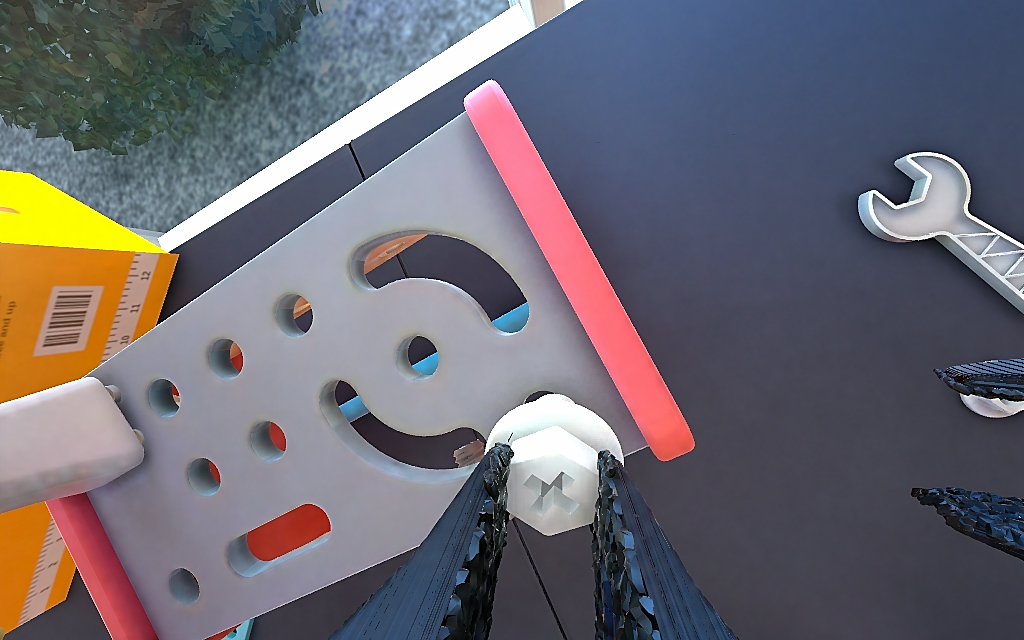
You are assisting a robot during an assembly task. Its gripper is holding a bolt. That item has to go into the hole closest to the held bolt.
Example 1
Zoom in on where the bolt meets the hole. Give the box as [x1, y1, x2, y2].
[470, 320, 650, 500]
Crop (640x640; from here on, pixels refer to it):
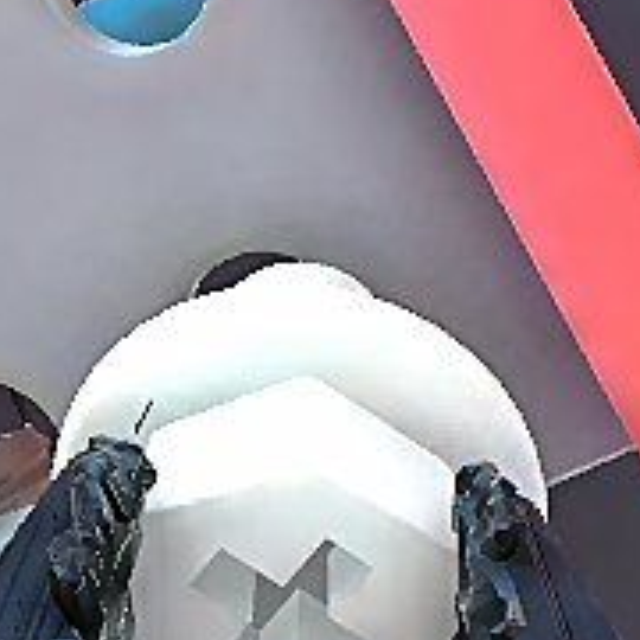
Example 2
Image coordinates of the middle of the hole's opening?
(264, 337)
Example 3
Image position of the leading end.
(304, 326)
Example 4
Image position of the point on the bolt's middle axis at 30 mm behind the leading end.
(297, 560)
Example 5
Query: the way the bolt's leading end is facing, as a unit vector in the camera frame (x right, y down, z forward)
[0.13, -0.28, 0.95]
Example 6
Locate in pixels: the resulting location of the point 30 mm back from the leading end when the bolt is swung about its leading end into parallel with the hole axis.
(267, 464)
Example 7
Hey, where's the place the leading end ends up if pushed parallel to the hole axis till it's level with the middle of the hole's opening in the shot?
(308, 311)
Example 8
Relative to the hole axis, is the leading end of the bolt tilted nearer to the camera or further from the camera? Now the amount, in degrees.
nearer, 11 degrees
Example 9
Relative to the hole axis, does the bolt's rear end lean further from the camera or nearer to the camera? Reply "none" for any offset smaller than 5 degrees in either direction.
further
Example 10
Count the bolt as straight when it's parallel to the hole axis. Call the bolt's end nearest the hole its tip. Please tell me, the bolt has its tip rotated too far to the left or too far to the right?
Too far to the left.
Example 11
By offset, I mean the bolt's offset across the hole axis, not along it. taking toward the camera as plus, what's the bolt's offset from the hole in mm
+3.6 mm
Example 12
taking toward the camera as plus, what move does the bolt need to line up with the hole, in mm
-3.6 mm
